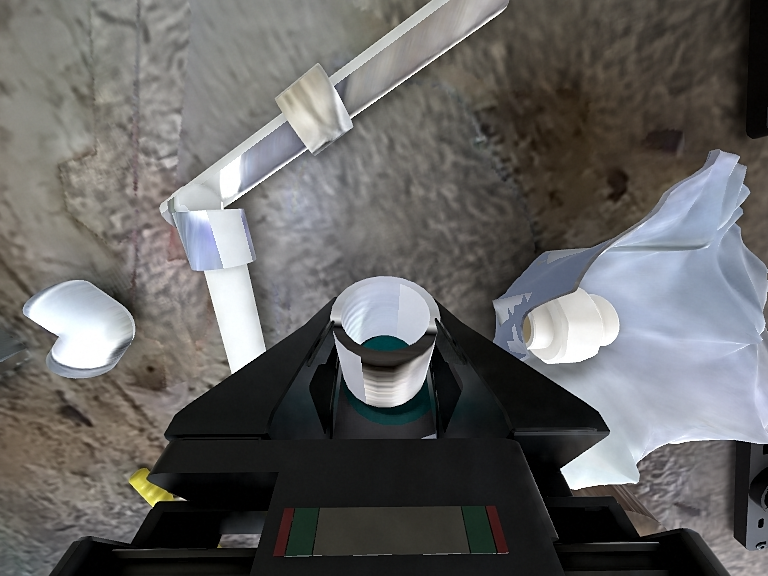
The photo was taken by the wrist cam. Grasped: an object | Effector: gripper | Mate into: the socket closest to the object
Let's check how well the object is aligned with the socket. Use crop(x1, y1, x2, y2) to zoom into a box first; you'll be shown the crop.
crop(310, 240, 510, 440)
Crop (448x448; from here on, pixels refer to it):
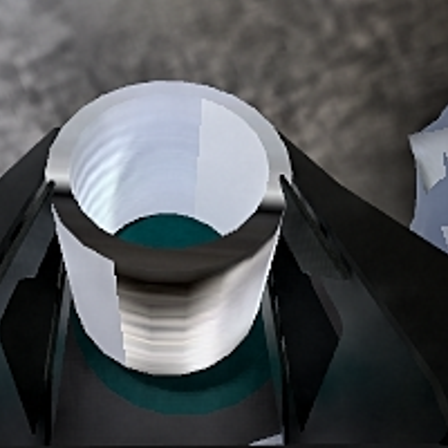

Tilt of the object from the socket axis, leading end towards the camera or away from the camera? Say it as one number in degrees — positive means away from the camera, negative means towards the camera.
0

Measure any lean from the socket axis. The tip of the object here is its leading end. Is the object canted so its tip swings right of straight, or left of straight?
Left

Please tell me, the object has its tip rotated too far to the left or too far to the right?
Too far to the left.

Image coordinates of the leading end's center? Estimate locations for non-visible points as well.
(167, 276)

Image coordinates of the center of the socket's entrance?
(183, 290)

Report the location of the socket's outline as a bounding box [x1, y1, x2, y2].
[88, 211, 279, 392]

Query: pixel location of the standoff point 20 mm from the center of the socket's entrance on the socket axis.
(180, 246)

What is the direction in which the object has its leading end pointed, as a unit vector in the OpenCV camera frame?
[-0.01, 0.72, 0.69]

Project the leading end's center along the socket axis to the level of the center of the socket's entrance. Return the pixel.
(168, 289)

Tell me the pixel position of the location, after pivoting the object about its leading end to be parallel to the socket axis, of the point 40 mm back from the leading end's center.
(156, 169)
